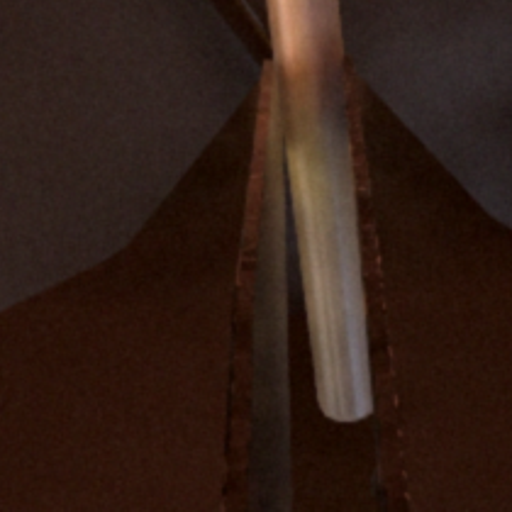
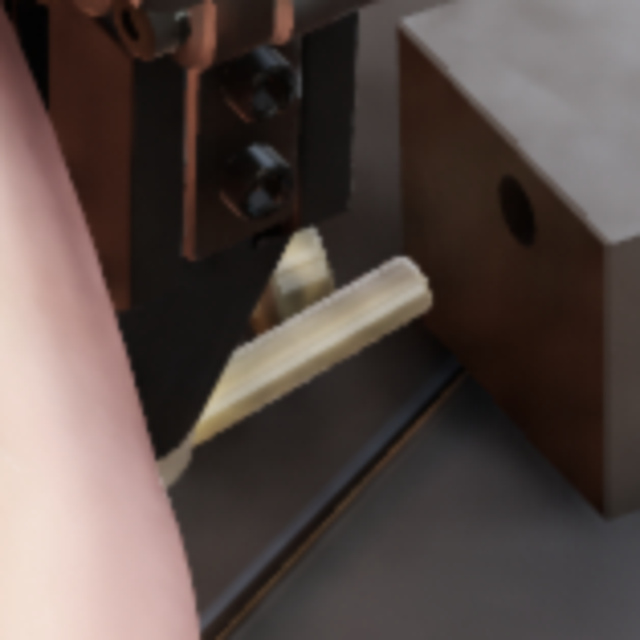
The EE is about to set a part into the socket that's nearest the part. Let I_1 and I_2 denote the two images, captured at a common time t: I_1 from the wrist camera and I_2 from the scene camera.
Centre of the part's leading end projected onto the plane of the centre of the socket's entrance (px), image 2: [553, 234]
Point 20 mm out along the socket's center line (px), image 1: [424, 317]
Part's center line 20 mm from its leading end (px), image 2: [214, 398]
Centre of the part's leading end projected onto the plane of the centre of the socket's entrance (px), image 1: [341, 508]
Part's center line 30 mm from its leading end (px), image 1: [310, 69]
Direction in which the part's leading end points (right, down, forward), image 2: [0.80, -0.47, 0.38]
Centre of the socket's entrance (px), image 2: [517, 210]
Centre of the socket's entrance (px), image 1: [405, 486]
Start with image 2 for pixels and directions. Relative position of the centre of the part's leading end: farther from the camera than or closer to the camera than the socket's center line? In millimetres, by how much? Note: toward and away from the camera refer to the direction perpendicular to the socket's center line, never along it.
Closer, 5.6 mm
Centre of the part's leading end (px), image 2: [415, 281]
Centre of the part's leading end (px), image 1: [349, 403]
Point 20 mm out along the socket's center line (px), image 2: [303, 283]
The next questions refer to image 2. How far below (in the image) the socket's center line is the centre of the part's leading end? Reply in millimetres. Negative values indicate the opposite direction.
2.8
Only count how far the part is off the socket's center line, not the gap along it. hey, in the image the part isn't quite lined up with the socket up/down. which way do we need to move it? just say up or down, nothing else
up
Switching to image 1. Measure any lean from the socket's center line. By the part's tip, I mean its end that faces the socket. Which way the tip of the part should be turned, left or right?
It should be turned to the left.
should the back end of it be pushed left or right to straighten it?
right
